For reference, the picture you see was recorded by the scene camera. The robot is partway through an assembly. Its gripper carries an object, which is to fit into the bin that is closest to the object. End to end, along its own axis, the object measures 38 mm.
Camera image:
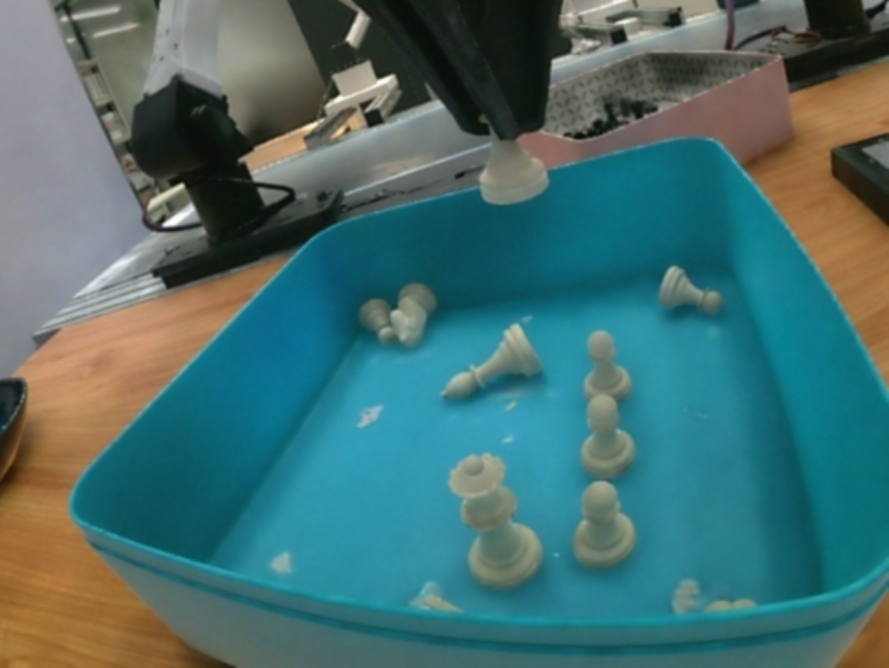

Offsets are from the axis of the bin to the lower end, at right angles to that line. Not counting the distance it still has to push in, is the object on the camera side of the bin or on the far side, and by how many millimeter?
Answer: On the far side, 19.8 mm.

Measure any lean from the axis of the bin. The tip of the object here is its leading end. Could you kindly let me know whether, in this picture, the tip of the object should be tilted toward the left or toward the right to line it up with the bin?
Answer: The tip should be tilted toward the right.

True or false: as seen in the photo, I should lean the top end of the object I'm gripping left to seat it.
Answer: True

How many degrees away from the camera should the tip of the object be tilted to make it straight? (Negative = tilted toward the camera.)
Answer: -2°

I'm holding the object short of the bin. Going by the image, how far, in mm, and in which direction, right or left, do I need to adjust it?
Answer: 24.5 mm, left
